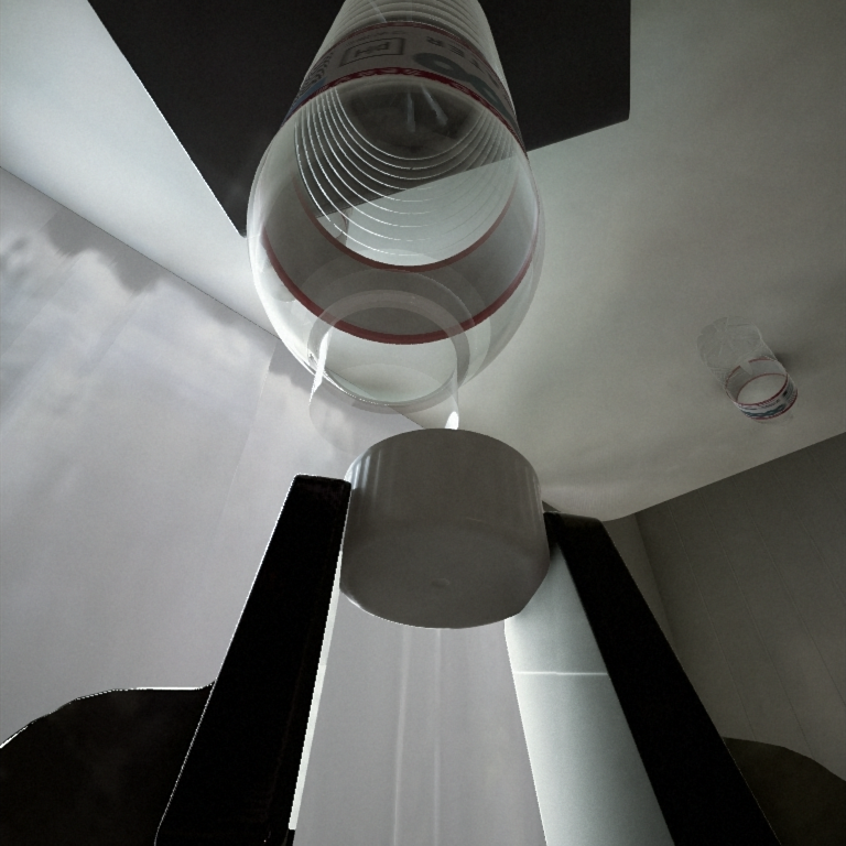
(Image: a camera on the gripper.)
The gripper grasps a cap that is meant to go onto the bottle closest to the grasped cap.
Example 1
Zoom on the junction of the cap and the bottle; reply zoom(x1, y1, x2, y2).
zoom(190, 240, 650, 700)
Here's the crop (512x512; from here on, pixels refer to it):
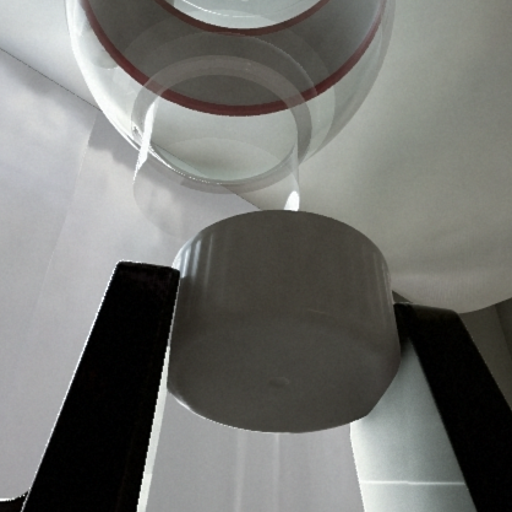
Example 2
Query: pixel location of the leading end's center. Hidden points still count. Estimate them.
(279, 288)
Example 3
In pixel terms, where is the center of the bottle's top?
(221, 137)
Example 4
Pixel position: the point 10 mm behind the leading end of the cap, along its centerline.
(279, 359)
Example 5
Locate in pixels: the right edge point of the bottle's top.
(312, 140)
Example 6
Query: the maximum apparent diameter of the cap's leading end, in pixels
220 px
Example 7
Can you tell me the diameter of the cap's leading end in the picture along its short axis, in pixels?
138 px
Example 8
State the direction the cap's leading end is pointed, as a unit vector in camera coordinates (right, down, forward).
[0.03, -0.68, 0.73]
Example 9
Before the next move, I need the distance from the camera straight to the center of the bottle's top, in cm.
8.6 cm
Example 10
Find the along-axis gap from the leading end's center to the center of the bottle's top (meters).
0.0274 m
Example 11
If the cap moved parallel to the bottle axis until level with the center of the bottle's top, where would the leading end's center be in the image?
(276, 139)
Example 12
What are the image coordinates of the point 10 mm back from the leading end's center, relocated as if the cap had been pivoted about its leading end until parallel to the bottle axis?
(280, 364)
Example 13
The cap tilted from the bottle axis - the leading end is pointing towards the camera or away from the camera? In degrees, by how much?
away, 7°
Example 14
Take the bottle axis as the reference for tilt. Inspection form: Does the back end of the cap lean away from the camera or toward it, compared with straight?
The back end leans 7° toward the camera.
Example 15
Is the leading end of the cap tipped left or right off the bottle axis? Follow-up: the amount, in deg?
right, 1°
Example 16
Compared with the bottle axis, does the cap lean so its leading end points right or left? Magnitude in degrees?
right, 1°
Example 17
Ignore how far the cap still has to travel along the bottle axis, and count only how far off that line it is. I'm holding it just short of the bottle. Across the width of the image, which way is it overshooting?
To the right.
